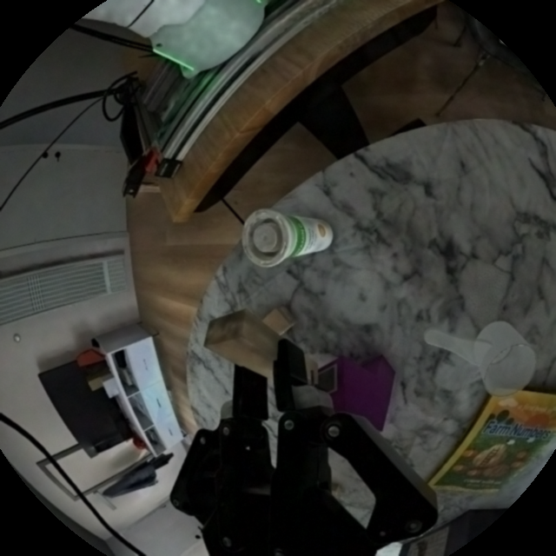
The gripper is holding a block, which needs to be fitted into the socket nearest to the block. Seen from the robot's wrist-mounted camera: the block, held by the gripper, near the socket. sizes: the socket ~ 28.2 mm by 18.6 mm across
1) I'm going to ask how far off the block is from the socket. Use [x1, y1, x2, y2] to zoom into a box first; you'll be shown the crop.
[180, 270, 380, 470]
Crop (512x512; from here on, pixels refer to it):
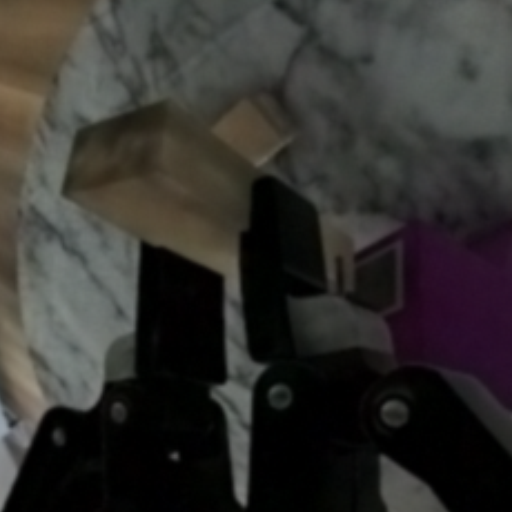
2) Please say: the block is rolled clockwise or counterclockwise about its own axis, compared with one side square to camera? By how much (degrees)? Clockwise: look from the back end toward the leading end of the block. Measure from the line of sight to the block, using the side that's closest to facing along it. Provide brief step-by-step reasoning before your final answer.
Across its leading end, its midline runs from (312, 297) to (313, 246)
Square to the camera, that would run from (299, 294) to (326, 248)
So it's rolled about 34° counterclockwise
Answer: Counterclockwise, 34 degrees
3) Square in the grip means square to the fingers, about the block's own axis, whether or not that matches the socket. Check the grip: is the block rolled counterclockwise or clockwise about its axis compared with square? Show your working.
Across its leading end, its midline runs from (312, 297) to (313, 246)
Square in the fingers, that would run from (315, 296) to (310, 247)
So it's rolled about 6° clockwise
Answer: Clockwise
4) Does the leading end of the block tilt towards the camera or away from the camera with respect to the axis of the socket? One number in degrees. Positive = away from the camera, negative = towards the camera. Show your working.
If it were straight, the block would be seen about 58° from end-on
It's seen about 32° from end-on
Its back end leans 58 - 32 = 26° towards the camera, so its leading end points away from the camera
Answer: 26
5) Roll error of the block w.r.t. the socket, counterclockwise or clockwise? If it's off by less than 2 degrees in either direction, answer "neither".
Clockwise
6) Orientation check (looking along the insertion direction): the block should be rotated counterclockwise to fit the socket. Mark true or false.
True
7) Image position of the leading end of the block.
(313, 271)
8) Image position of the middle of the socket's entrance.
(358, 293)
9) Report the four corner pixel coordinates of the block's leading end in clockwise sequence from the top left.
(274, 253), (353, 238), (355, 291), (272, 302)
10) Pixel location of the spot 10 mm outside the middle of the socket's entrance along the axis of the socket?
(332, 280)
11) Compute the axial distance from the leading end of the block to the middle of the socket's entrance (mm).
16.3 mm
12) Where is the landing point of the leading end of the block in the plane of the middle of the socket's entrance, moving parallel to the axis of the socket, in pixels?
(356, 293)
